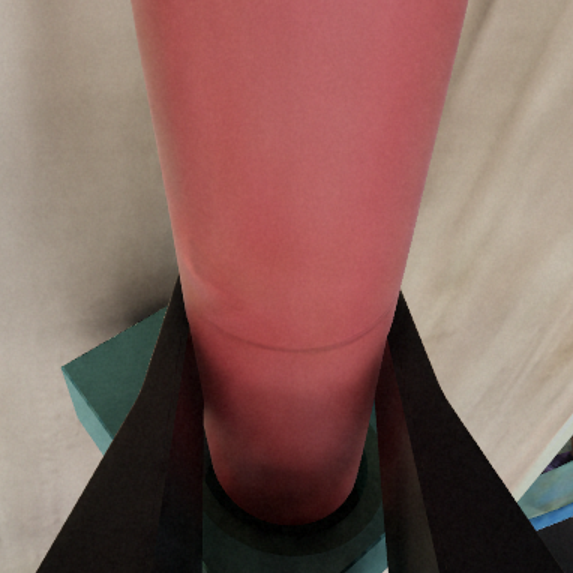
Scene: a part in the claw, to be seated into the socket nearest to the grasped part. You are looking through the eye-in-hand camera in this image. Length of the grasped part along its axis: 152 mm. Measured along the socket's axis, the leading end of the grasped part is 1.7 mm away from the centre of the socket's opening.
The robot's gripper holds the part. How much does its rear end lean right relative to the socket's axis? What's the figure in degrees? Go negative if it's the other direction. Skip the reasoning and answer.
0
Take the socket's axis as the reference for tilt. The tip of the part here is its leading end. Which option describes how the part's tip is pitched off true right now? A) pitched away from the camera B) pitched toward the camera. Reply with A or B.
A
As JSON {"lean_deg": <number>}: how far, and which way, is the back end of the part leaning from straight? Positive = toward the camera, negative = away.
{"lean_deg": 6}
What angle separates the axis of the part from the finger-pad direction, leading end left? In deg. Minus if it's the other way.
2
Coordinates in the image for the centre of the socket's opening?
[281, 455]
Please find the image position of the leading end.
[283, 451]
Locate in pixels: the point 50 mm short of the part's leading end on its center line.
[285, 349]
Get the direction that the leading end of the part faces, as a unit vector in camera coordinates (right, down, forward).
[0.08, 0.67, 0.74]
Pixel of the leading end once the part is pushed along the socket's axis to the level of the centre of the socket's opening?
[282, 455]
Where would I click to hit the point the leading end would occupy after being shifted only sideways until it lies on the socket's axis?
[281, 451]
